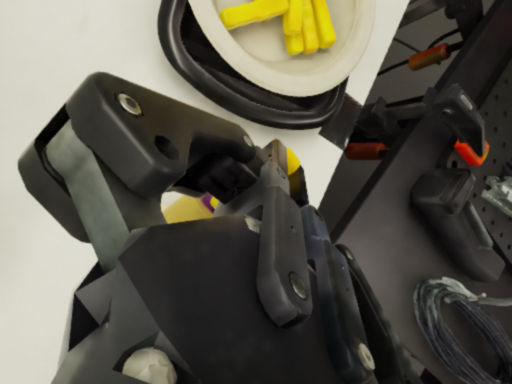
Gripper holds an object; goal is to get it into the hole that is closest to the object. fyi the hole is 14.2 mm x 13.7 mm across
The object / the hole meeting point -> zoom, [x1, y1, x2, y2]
[160, 150, 260, 250]
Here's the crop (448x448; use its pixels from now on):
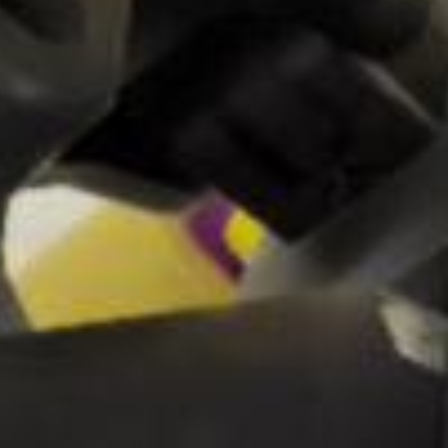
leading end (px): (257, 247)
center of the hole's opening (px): (233, 242)
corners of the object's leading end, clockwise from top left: (245, 193), (299, 255), (270, 304), (212, 239)
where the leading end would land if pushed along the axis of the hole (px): (229, 269)
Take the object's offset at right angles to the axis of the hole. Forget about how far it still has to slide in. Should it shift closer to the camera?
No
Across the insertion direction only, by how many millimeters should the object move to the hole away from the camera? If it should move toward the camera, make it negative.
+6 mm
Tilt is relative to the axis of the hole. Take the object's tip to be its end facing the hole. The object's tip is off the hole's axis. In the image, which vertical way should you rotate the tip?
Down
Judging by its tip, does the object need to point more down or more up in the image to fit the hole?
down
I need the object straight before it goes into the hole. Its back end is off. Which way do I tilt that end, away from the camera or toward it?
Away from the camera.
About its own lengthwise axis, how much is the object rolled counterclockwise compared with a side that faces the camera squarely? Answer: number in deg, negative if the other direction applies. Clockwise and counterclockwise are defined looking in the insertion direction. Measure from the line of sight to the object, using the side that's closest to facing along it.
16
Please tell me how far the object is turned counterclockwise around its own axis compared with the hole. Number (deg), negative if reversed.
-8
